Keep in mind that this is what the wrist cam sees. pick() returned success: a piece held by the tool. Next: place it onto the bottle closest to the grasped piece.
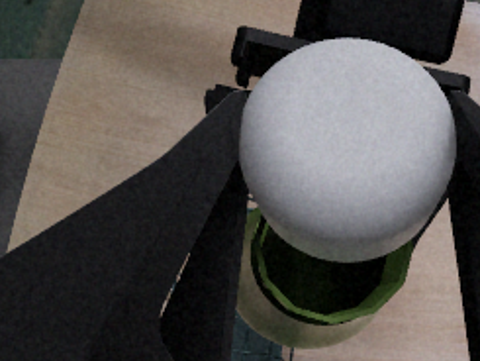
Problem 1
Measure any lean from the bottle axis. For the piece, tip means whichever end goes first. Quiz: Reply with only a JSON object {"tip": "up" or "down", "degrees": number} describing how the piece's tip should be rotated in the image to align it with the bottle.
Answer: {"tip": "up", "degrees": 5}
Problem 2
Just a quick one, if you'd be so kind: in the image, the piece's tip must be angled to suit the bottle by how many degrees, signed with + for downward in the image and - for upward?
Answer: -5°
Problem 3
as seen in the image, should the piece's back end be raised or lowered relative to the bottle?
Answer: it should be lowered.
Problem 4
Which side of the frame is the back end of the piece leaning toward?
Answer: Left
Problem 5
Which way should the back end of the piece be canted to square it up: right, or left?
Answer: It should be canted right.
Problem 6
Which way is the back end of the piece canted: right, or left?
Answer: It's canted left.
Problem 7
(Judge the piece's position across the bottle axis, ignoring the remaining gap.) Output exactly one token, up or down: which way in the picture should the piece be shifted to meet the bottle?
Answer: down
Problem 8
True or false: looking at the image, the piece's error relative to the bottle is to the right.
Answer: True
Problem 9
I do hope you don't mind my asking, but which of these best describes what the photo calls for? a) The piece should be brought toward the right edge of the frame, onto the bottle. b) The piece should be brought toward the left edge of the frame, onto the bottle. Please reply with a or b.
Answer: b
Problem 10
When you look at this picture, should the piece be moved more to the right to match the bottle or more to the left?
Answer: left
